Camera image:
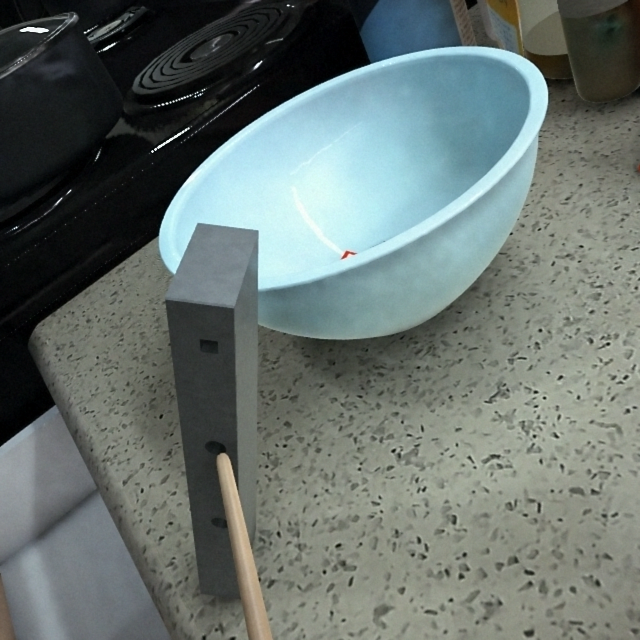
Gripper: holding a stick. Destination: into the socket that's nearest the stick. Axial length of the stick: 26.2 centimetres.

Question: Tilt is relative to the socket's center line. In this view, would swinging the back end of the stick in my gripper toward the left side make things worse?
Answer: No
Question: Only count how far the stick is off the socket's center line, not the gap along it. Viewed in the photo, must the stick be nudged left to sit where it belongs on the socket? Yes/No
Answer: Yes
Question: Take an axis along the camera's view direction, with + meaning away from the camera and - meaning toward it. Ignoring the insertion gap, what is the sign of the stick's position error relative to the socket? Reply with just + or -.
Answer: -
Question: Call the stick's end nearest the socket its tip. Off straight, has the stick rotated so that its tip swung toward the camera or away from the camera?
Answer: Toward the camera
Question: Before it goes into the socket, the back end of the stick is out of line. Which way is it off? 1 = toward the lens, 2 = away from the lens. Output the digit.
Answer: 2
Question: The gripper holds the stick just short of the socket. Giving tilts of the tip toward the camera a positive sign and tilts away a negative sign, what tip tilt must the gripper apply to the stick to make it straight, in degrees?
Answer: -2°
